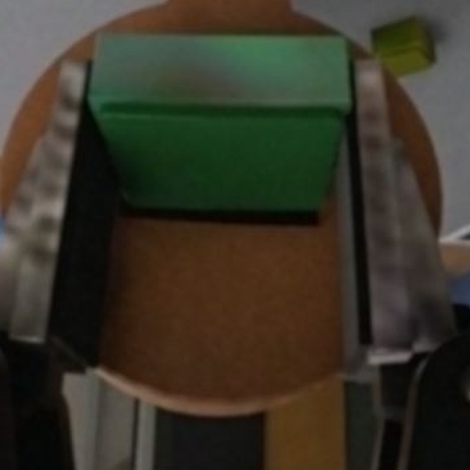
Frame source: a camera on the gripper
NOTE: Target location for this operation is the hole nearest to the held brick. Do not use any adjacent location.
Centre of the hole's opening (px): [221, 178]
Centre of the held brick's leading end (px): [226, 179]
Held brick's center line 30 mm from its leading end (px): [220, 81]
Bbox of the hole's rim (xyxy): [106, 128, 332, 226]
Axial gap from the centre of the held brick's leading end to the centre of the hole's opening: 4 mm
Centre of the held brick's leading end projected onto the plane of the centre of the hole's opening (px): [225, 189]
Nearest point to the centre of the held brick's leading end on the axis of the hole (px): [222, 169]
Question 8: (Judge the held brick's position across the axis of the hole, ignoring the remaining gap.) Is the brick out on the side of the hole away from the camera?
No
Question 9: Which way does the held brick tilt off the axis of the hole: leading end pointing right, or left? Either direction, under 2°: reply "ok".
Right
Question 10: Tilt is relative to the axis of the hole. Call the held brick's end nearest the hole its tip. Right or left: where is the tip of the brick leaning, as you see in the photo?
right
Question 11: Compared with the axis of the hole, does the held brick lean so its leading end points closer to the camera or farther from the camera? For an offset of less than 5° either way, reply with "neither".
neither
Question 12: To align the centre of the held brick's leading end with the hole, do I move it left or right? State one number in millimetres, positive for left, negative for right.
+1
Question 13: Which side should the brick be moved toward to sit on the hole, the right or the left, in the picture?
left
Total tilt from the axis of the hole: 4°
